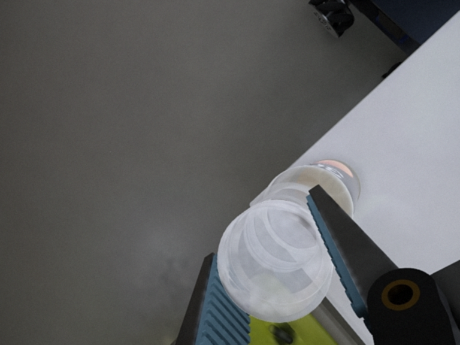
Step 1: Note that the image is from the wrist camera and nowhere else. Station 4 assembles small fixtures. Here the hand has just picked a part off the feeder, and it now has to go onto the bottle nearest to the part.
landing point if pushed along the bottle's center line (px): [285, 244]
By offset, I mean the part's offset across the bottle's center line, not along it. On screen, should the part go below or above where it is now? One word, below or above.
above
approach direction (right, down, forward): [0.42, -0.08, 0.90]
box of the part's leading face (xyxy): [228, 199, 333, 305]
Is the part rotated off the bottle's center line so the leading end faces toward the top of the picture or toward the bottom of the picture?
down
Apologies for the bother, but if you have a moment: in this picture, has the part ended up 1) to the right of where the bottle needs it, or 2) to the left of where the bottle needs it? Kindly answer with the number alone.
1
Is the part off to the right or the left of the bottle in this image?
The right
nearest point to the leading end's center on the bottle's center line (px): [273, 240]
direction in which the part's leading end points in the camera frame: [0.29, 0.04, 0.96]
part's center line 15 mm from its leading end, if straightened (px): [267, 265]
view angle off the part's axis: 14°
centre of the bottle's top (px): [279, 234]
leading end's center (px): [278, 252]
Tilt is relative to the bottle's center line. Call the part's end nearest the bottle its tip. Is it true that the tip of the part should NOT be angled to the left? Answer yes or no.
yes
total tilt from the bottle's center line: 11°
